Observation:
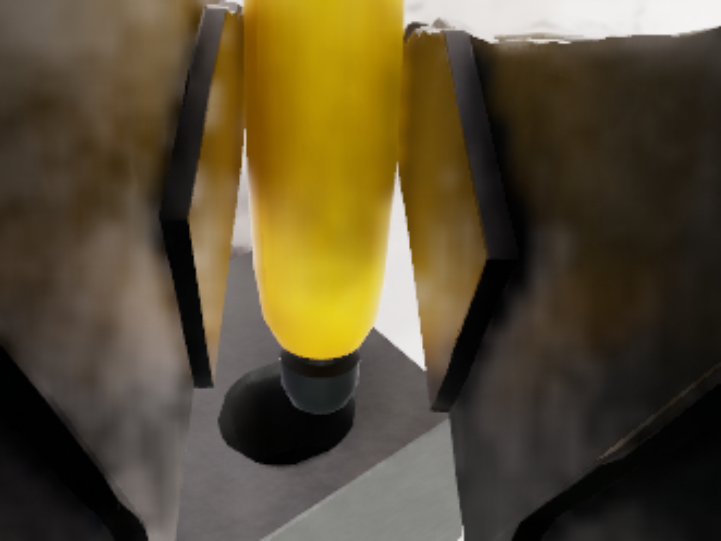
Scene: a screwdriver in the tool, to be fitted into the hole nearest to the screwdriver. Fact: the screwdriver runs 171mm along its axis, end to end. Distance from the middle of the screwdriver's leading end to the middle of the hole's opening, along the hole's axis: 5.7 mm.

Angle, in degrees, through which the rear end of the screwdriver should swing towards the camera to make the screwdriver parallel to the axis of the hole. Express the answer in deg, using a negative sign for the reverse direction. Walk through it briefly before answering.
If it were straight, the screwdriver would be seen about 43° from end-on
It's seen about 51° from end-on
Its rear end leans 51 - 43 = 8° further from the camera, so its leading end points nearer to the camera
So: 8
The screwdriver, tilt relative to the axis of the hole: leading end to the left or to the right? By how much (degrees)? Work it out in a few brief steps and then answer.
Leading end at (319, 398)
50 mm back along its center line: (324, 86)
If it were straight, that would be at (282, 106)
The difference has a component of 47.0 px to the right
At about 8.21 px/mm, that's 47.0 / 8.21 = 5.7 mm
Its rear end leans asin(5.7 / 50) = 7° that way, so its leading end points to the left
So: 7° left
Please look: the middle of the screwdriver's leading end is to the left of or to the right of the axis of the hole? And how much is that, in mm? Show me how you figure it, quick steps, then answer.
Leading end at (319, 398), hole at (287, 408)
Gap along the axis ≈ 5.7 mm
Pushed straight in, it lands at (322, 422)
Its miss has a component of 32.2 px to the right
Scale that way ≈ 5.97 px/mm
Offset = 32.2 / 5.97 = 5.4 mm
So: 5.4 mm right
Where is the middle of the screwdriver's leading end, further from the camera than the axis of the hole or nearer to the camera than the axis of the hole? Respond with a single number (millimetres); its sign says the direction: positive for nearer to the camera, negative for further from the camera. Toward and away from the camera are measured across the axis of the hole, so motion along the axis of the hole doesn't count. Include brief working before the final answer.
Leading end at (319, 398), hole at (287, 408)
Gap along the axis ≈ 5.7 mm
Pushed straight in, it lands at (322, 422)
Its miss has a component of 19.7 px nearer to the camera
Scale that way ≈ 4.52 px/mm
Offset = 19.7 / 4.52 = 4.4 mm
So: 4.4
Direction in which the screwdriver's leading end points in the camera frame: [-0.03, 0.87, 0.49]
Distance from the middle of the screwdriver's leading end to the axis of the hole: 6.9 mm
